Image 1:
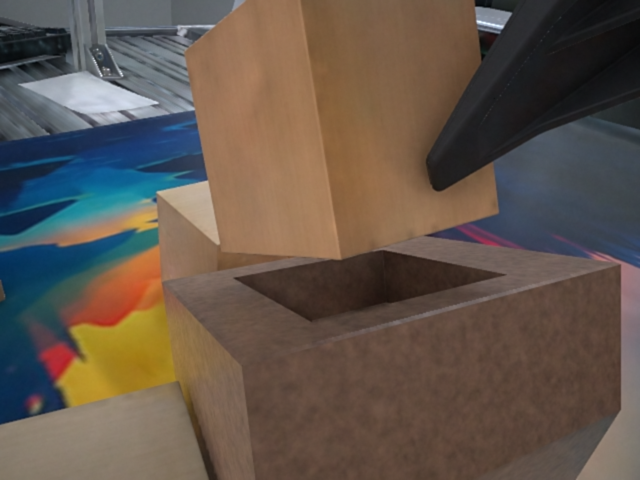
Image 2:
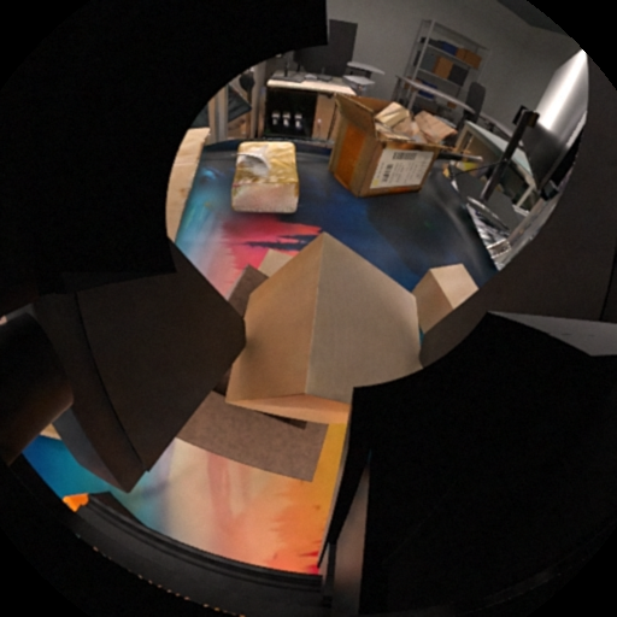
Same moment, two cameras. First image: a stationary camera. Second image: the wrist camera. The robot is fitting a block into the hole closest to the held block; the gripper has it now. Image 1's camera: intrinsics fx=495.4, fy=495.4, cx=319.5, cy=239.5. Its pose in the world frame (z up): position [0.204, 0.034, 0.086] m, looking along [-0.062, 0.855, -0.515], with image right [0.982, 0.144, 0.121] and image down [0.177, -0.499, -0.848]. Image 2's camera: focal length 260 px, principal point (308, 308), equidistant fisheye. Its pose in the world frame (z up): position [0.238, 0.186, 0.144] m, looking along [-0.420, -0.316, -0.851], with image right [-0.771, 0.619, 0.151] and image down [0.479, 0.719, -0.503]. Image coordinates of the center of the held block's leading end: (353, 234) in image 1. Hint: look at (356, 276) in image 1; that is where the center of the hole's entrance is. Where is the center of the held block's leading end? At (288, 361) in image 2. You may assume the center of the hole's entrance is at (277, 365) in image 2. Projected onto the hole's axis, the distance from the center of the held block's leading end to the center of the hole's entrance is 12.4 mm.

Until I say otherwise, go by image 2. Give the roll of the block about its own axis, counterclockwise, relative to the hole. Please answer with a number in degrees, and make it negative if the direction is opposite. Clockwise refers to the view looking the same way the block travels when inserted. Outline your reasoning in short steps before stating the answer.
Across its leading end, its midline runs from (280, 415) to (295, 314)
Matched to the hole, that would run from (271, 412) to (302, 318)
So it's rolled about 10° counterclockwise
Final answer: +10
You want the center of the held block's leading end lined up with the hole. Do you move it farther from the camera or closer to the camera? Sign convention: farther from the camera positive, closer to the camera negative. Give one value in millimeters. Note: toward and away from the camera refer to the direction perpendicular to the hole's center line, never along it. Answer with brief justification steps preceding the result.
Image 2: leading end at (288, 361), hole at (277, 365)
Image 1: leading end at (353, 234), hole at (356, 276)
Let g be the gap along the axis, d the offset away from image 2's camera, and s the offset downward in image 2
s ≈ 0.2 mm
In image 2 it looks 5.9 mm out along the axis: 0.47 g + 0.88 d = 5.9
In image 1 it looks 12.1 mm out along the axis: 0.97 g + 0.07 d + 0.22 s = 12.1
Solving: g = 12.4 mm, d = 0.1 mm
Final answer: -0.1
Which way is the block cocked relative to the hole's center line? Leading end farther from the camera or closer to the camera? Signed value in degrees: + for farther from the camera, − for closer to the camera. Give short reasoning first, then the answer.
Leading end at (288, 361)
50 mm back along its center line: (360, 337)
If it were straight, that would be at (354, 339)
The difference has a component of 6.7 px farther from the camera
At about 1.83 px/mm, that's 6.7 / 1.83 = 3.7 mm
Its rear end leans asin(3.7 / 50) = 4° that way, so its leading end points closer to the camera
Final answer: -4
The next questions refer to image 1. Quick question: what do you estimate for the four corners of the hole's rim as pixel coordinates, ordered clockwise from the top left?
(232, 277), (382, 249), (508, 274), (312, 322)
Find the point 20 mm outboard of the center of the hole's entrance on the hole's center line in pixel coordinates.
(351, 208)
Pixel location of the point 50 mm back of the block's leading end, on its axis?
(325, 56)
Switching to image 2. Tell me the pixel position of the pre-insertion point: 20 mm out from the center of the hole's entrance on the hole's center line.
(295, 359)
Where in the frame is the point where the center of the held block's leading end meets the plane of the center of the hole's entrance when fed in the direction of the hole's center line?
(277, 365)
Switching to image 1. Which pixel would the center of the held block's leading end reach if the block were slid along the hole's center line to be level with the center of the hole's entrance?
(356, 276)
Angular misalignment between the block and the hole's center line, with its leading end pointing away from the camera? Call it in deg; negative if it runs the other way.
-1
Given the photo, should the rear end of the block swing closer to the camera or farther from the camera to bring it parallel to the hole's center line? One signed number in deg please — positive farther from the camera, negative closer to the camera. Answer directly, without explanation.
-1
